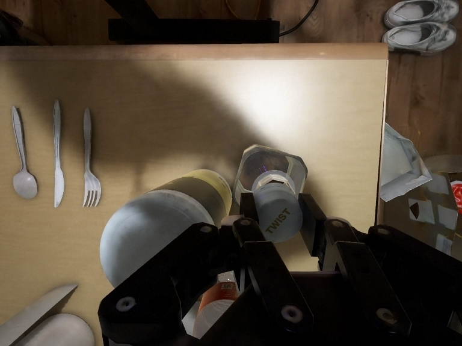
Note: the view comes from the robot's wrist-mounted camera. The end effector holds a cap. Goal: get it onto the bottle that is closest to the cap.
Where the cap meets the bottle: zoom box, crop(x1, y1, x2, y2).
crop(220, 140, 320, 240)
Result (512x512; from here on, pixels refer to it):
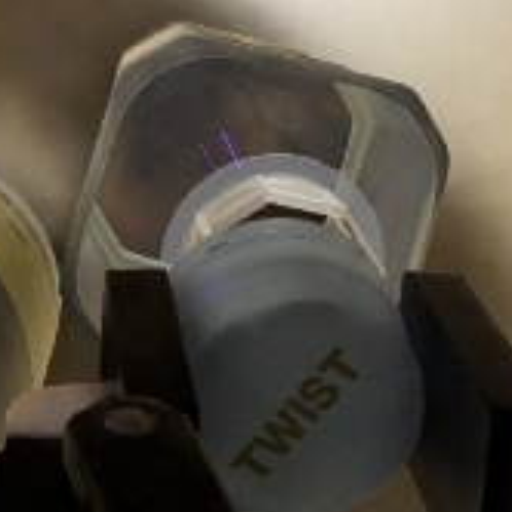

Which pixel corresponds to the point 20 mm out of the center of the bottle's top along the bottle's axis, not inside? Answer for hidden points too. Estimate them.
(300, 323)

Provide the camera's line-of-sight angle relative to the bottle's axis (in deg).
13

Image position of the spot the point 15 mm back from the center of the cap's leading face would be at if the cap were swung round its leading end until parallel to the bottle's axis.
(278, 360)

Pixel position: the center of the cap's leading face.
(267, 330)

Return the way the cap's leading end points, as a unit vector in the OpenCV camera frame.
[-0.02, -0.33, 0.94]

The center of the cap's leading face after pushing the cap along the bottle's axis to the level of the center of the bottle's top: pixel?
(264, 320)

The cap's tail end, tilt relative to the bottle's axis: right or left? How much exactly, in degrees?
5° right

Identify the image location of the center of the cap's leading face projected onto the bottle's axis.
(288, 299)

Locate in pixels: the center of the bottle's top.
(284, 289)

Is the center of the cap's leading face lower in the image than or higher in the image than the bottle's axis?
Lower

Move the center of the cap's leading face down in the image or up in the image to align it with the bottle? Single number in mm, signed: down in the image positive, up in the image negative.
-4

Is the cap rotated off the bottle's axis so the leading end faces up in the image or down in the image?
Up

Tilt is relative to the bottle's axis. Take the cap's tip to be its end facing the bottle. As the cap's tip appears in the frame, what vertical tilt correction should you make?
Tip tilted down

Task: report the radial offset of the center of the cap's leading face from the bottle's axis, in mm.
5
